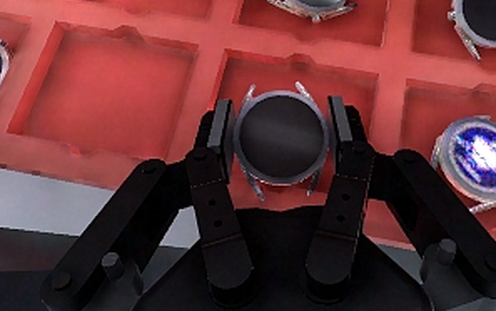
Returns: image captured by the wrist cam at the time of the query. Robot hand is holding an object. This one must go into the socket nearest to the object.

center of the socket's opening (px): (288, 118)
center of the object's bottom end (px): (280, 140)
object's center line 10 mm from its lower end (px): (281, 135)
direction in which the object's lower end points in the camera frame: [-0.10, 0.24, 0.97]
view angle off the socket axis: 20°
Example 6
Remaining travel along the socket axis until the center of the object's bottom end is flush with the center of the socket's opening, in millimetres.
Hard to tell from this far: about 12 to 35 mm. A closer look would help.
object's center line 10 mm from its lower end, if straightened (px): (279, 134)
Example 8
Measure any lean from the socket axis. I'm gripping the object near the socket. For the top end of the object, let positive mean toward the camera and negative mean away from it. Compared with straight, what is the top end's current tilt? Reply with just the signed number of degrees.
6
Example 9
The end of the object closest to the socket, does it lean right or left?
It leans left.
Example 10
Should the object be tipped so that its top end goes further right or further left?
left
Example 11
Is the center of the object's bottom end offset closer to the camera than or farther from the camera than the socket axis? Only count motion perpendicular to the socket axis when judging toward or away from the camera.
closer
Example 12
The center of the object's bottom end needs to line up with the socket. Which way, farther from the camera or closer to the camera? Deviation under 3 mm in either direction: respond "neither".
farther
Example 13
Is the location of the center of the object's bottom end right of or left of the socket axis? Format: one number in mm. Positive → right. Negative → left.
-5.8
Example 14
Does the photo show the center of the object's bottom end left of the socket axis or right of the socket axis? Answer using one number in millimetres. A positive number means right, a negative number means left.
-5.8
